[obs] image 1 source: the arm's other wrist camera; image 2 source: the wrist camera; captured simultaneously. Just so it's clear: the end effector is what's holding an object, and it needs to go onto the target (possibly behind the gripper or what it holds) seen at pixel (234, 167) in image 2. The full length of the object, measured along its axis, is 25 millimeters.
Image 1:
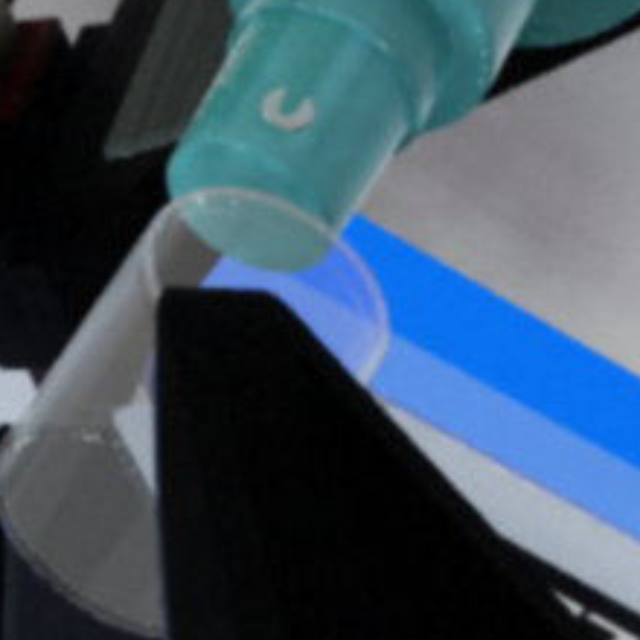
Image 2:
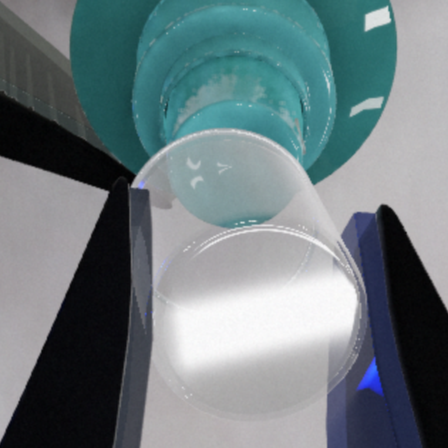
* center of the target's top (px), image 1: (245, 211)
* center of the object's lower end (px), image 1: (264, 293)
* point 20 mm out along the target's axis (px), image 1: (126, 413)
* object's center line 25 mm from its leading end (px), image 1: (112, 538)
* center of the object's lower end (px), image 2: (220, 223)
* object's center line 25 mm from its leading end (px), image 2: (258, 321)
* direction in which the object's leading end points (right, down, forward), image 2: [-0.11, -0.22, 0.97]
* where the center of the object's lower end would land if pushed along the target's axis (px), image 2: (221, 207)
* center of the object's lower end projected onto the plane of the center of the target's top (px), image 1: (287, 252)
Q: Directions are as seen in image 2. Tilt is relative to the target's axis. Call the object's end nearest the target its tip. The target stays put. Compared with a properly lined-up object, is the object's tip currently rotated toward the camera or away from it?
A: The tip is rotated 3° away from the camera.
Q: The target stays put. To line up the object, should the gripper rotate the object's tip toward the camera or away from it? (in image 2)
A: Rotate the tip 3° toward the camera.
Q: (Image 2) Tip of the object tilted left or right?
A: Left
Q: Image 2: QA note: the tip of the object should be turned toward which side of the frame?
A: Right
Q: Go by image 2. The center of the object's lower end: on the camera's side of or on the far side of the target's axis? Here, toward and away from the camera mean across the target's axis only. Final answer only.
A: far side
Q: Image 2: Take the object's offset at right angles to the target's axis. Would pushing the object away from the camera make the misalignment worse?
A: Yes
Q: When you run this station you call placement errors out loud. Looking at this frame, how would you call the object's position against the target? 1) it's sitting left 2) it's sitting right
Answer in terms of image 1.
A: 2
